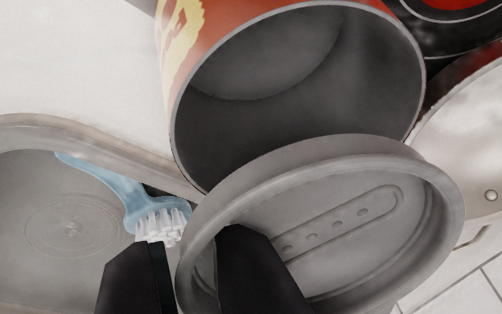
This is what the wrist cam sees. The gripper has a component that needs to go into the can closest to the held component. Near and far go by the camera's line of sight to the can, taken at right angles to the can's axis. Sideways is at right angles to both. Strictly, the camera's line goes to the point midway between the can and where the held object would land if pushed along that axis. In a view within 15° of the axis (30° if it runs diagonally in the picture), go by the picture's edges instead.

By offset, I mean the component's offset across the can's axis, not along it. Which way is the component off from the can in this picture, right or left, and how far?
Left, 8.3 mm
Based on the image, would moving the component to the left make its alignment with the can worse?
Yes
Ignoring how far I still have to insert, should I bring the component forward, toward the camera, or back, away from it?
I should bring it forward.
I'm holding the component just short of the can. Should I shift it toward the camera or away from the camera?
I should shift it toward the camera.
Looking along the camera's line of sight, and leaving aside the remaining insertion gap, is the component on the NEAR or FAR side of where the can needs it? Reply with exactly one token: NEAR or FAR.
FAR
